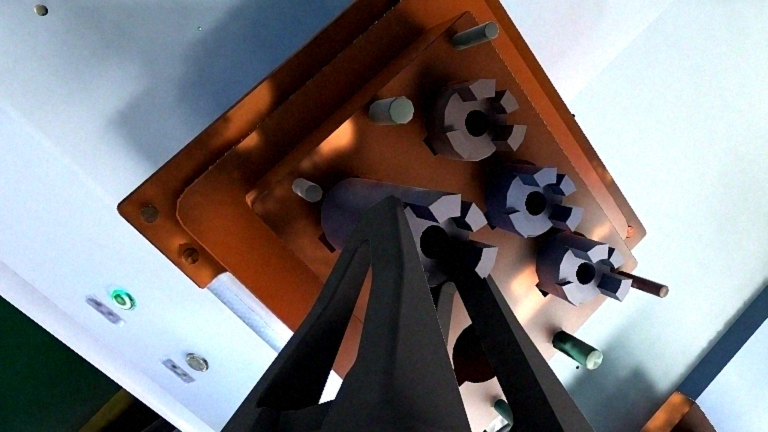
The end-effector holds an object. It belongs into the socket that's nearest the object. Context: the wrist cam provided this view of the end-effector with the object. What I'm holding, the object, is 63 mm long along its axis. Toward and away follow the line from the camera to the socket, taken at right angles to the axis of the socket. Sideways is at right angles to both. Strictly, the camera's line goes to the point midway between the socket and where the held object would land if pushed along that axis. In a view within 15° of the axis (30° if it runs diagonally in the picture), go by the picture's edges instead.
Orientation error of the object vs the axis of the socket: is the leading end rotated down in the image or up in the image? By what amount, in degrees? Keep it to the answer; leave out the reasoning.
down, 5°
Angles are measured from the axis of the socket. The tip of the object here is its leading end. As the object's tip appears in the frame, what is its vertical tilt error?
Tip tilted down
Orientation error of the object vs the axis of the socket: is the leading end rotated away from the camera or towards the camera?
towards
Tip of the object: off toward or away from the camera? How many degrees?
Toward, 9°
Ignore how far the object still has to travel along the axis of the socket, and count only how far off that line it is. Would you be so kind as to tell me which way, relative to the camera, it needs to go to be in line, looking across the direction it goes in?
Away from the camera
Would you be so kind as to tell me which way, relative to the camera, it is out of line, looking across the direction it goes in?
Toward the camera
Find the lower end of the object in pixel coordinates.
[354, 215]
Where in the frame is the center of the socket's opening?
[356, 216]
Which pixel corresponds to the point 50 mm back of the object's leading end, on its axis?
[429, 239]
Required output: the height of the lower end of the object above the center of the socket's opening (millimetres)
5 mm
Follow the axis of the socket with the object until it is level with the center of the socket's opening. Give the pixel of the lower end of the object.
[350, 213]
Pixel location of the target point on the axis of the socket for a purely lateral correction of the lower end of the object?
[360, 218]
